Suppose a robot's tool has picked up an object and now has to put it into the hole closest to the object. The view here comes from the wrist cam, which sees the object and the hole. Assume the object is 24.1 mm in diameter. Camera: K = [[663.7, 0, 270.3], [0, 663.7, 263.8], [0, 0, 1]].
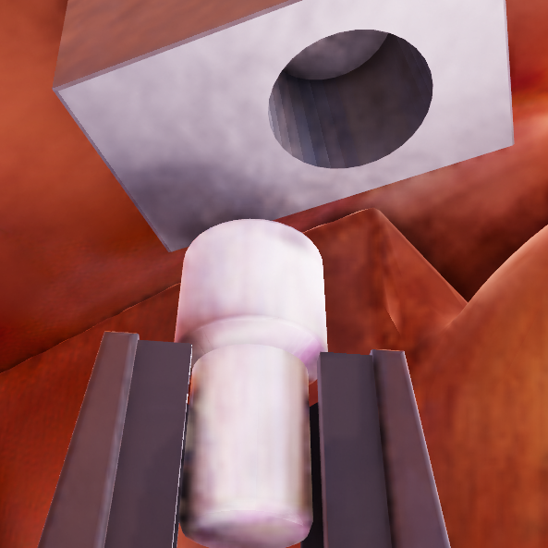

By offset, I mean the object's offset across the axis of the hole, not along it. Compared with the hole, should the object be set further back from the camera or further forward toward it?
Further forward
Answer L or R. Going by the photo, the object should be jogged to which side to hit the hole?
R
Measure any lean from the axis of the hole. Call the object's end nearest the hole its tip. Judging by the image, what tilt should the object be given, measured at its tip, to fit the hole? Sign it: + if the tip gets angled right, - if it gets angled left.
-6°
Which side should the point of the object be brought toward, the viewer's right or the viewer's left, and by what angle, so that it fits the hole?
The viewer's left, 6°
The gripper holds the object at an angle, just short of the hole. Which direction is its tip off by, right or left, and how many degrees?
Right, 6 degrees
